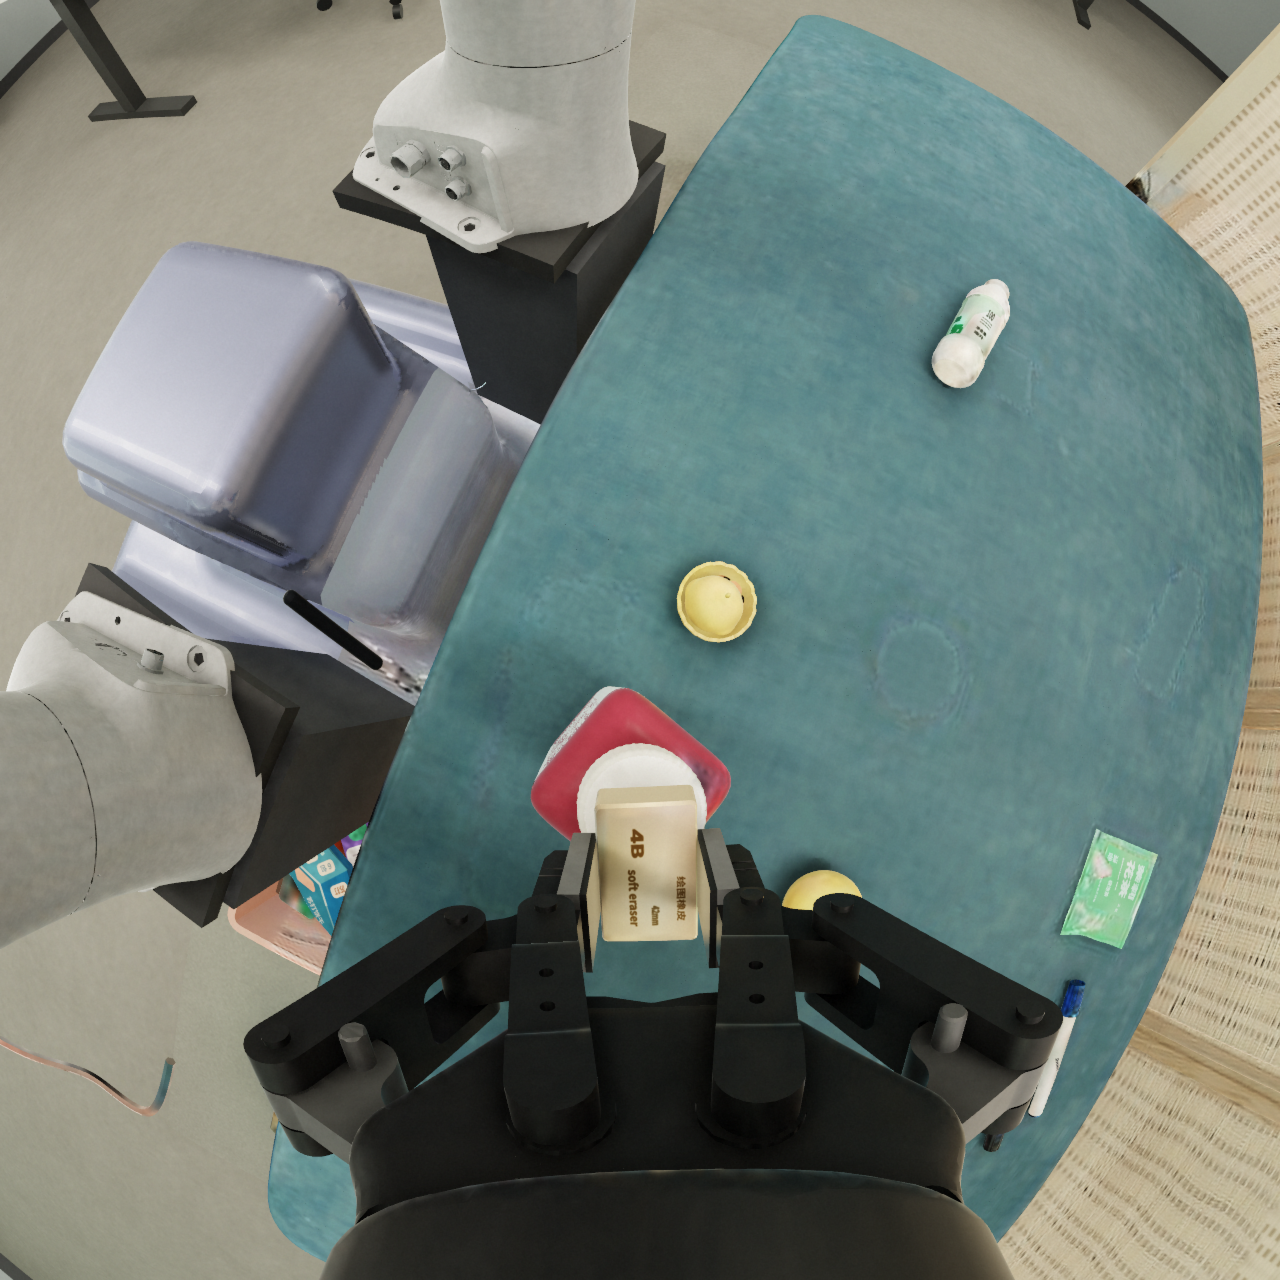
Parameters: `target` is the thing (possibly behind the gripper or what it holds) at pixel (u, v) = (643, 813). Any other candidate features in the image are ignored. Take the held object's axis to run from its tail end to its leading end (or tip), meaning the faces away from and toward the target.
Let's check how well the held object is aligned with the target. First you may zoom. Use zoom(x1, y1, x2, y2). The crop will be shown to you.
zoom(510, 680, 790, 960)
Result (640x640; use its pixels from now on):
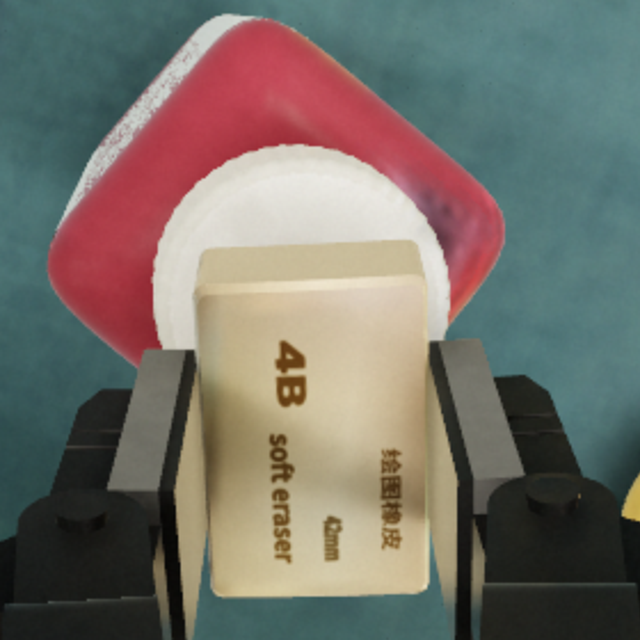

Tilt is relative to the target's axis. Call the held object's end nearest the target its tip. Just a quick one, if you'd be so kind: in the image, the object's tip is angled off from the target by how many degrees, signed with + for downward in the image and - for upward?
-10.9°

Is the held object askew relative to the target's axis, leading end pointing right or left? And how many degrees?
5.3 deg right

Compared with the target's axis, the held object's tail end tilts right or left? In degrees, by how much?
5.3 deg left

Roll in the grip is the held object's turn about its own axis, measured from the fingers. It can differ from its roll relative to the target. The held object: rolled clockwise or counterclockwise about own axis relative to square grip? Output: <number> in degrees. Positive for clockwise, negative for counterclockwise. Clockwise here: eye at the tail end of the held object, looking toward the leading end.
-0.1

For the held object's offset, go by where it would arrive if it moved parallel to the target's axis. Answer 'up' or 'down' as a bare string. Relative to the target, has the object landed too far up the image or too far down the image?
down

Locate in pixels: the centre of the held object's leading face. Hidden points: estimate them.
(314,403)

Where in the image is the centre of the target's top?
(305,306)

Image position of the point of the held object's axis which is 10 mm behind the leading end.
(314,440)

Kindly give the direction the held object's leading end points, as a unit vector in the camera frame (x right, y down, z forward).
[0.00, -0.12, 0.99]

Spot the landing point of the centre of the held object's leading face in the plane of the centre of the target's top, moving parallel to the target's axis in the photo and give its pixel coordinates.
(305,381)

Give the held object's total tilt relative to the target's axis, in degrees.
12.2
